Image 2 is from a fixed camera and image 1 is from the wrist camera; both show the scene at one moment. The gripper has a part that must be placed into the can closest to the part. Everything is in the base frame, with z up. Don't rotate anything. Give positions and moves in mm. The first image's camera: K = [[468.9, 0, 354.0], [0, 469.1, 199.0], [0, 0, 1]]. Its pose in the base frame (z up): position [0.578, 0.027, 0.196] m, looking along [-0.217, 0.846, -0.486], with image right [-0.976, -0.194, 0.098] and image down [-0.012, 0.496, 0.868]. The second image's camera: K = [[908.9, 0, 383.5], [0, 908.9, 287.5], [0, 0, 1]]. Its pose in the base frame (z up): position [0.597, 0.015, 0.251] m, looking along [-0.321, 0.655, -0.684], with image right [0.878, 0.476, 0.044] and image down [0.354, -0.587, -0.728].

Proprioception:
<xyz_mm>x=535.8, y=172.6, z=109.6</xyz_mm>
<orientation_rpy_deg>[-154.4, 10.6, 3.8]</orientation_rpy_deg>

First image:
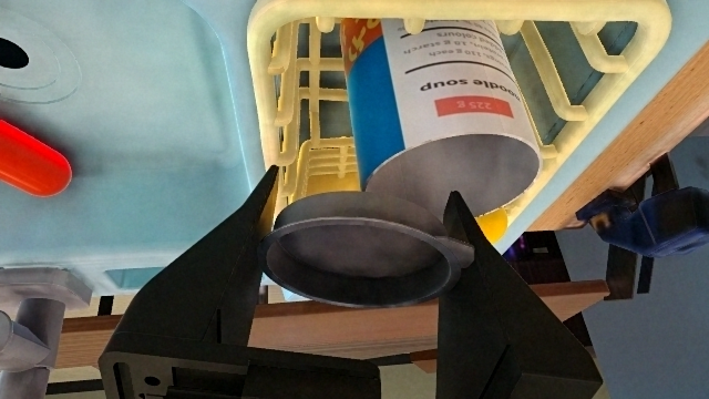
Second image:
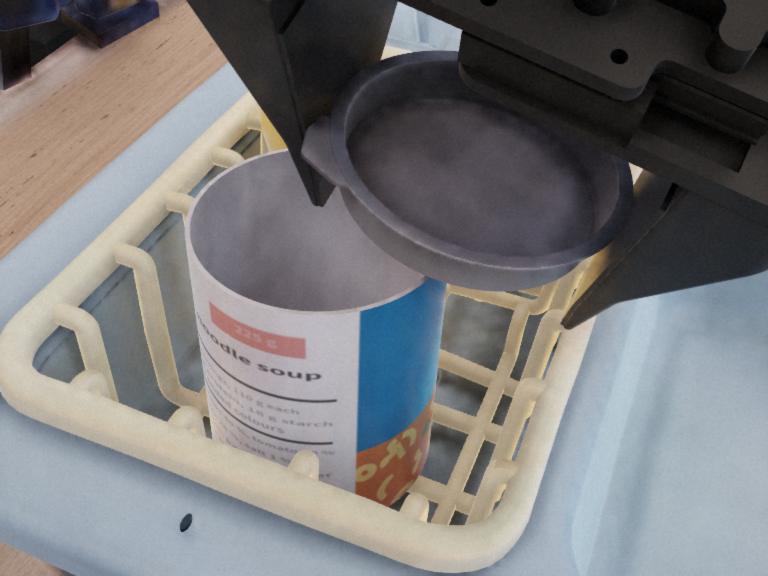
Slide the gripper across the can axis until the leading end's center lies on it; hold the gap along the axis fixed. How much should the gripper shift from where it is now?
x=-30.8, y=-12.7, z=0.0
